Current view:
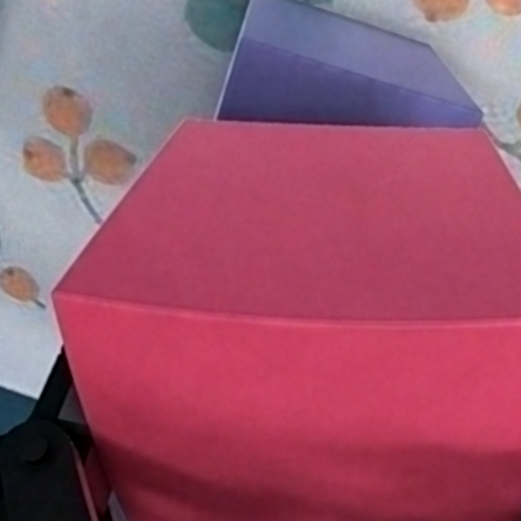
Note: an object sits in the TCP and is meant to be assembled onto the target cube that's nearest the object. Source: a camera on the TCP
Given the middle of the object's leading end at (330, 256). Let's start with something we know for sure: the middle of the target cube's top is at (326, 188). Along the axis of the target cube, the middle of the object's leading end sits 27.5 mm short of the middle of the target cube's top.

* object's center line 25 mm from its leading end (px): (327, 318)
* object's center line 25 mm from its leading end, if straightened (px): (339, 323)
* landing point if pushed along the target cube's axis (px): (324, 200)
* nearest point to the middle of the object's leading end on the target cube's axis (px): (333, 243)

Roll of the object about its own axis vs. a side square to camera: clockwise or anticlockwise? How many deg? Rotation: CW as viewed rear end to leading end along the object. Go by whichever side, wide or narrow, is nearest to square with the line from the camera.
2 degrees anticlockwise

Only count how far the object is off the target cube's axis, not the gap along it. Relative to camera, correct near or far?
Near

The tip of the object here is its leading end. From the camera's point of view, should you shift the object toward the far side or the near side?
The near side

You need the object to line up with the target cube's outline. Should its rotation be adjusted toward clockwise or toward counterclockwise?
It should be adjusted toward clockwise.

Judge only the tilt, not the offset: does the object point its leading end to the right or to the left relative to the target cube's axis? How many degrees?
5 degrees right

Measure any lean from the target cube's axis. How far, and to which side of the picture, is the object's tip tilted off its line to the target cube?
5° to the right

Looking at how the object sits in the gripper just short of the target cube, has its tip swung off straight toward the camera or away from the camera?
Its tip has swung 4° away from the camera.
